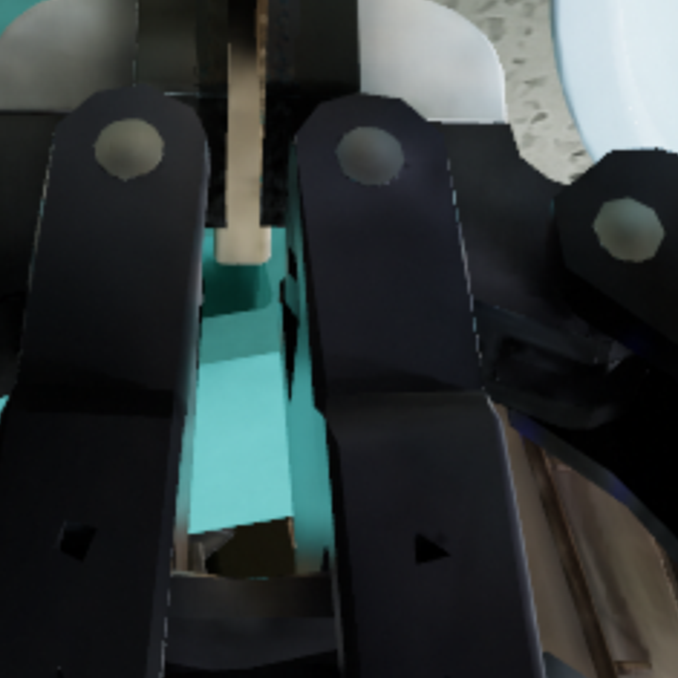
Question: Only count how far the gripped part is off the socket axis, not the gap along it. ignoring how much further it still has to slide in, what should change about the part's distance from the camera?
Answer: make it farther

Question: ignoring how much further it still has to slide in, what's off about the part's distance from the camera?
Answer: it's too close

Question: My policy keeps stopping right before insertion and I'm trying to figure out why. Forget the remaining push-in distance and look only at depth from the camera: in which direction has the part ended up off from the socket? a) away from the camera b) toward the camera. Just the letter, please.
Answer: b

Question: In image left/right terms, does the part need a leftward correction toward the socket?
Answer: Yes

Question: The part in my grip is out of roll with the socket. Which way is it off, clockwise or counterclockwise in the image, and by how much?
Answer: Clockwise, by 10°.

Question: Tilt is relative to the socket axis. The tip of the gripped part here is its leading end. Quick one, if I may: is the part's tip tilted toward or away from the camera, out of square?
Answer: Away

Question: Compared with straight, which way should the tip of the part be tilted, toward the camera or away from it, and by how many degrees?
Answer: Toward the camera, 7°
